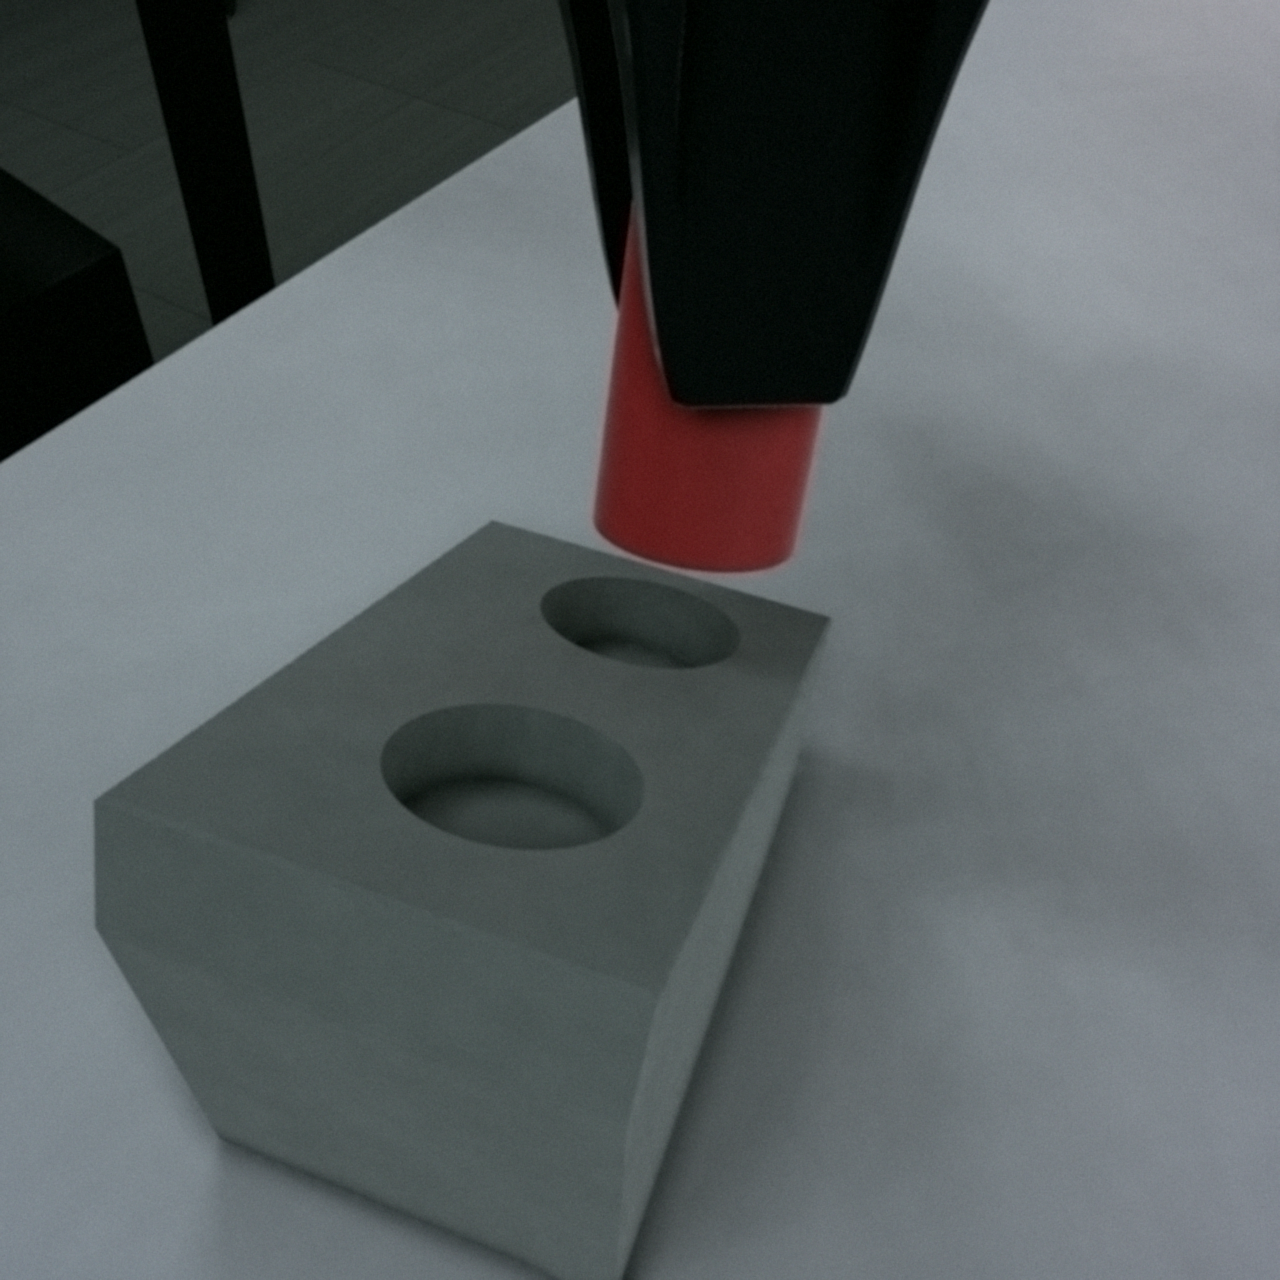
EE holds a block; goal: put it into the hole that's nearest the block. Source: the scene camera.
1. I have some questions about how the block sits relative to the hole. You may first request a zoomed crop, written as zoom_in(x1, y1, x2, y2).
zoom_in(450, 310, 940, 800)
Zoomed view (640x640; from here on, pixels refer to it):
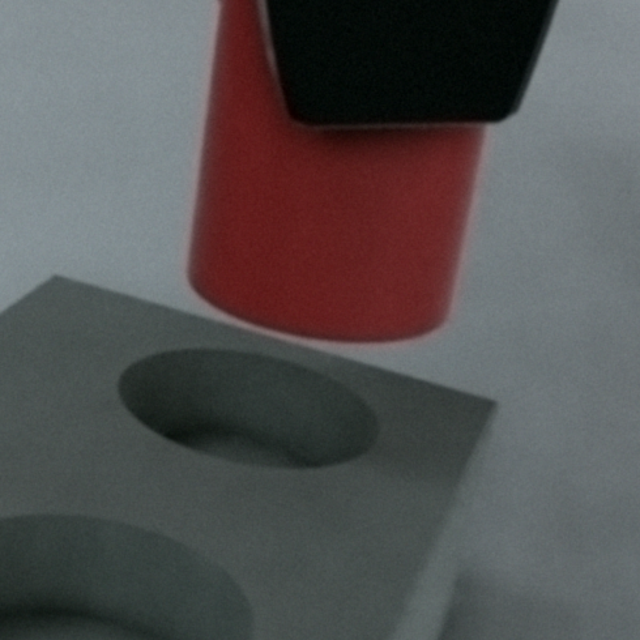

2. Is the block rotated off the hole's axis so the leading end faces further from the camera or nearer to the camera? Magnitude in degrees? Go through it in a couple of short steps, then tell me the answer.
Leading end at x=318, y=294
10 mm back along its center line: x=332, y=202
If it were straight, that would be at x=337, y=203
The difference has a component of 0.3 px further from the camera
At about 2.9 px/mm, that's 0.3 / 2.9 = 0.1 mm
Its rear end leans asin(0.1 / 10) = 1° that way, so its leading end points nearer to the camera
Answer: Nearer, 1 degree

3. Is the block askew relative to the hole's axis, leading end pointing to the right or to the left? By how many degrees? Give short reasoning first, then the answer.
Leading end at x=318, y=294
10 mm back along its center line: x=332, y=202
If it were straight, that would be at x=337, y=203
The difference has a component of 4.4 px to the left
At about 9.85 px/mm, that's 4.4 / 9.85 = 0.4 mm
Its rear end leans asin(0.4 / 10) = 2° that way, so its leading end points to the right
Answer: Right, 2 degrees

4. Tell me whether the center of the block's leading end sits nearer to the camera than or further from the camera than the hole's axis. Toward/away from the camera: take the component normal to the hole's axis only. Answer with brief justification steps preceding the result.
Leading end at x=318, y=294, hole at x=249, y=404
Gap along the axis ≈ 14.7 mm
Pushed straight in, it lands at x=291, y=419
Its miss has a component of 6.3 px nearer to the camera
Scale that way ≈ 3.82 px/mm
Offset = 6.3 / 3.82 = 1.6 mm
Answer: Nearer
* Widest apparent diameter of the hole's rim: 266 px
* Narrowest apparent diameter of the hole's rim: 110 px
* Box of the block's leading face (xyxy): [185, 248, 450, 346]
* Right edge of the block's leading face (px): x=450, y=315
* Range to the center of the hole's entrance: 17.9 cm
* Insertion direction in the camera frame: [-0.18, 0.89, 0.43]
